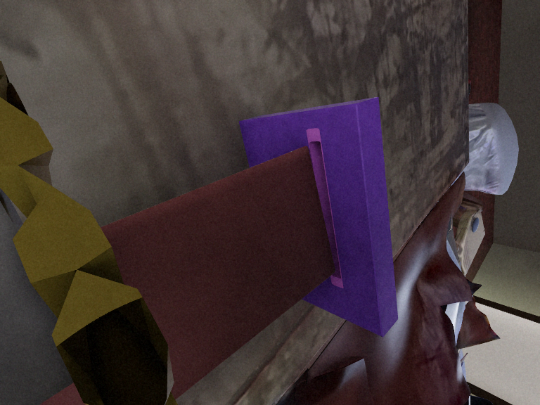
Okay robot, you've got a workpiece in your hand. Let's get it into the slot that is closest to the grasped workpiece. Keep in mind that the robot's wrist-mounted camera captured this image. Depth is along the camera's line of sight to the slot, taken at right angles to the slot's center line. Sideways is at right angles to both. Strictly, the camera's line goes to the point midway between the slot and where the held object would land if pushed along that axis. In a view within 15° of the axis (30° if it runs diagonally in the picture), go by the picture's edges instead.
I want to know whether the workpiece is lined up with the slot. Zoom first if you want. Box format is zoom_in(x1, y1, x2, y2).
zoom_in(140, 90, 390, 340)
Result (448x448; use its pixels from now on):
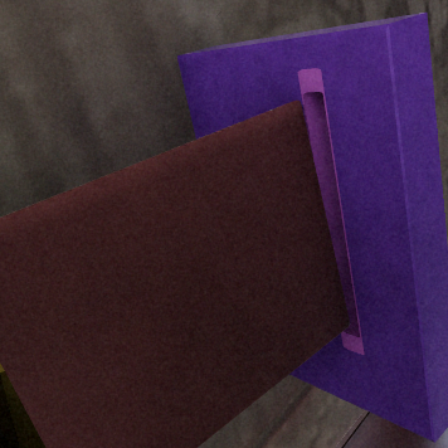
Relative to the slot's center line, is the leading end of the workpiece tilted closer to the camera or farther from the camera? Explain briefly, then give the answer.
If it were straight, the workpiece would be seen about 46° from end-on
It's seen about 49° from end-on
Its rear end leans 49 - 46 = 3° farther from the camera, so its leading end points closer to the camera
Answer: Closer
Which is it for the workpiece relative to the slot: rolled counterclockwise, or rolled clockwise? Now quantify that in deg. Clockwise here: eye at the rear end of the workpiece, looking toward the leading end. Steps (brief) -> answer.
Across its leading end, its midline runs from (301, 100) to (348, 323)
Matched to the slot, that would run from (305, 100) to (345, 322)
So it's rolled about 2° counterclockwise
Answer: Counterclockwise, 2°
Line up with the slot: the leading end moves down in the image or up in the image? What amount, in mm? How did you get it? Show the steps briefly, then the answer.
Leading end at (326, 219), slot at (333, 222)
Gap along the axis ≈ 1.3 mm
Pushed straight in, it lands at (329, 217)
Its miss has a component of 6.3 px up in the image
Scale that way ≈ 3.65 px/mm
Offset = 6.3 / 3.65 = 1.7 mm
Answer: Down, 1.7 mm
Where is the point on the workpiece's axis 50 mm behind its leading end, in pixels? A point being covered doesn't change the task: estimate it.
(182, 306)
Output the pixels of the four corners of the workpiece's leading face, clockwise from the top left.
(299, 100), (304, 100), (351, 324), (346, 322)
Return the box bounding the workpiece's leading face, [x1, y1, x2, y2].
[299, 100, 351, 324]
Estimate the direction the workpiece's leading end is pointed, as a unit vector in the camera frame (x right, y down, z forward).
[0.74, -0.37, 0.55]
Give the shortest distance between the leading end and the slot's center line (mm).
1.7 mm
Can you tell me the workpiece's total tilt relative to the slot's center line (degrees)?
2°
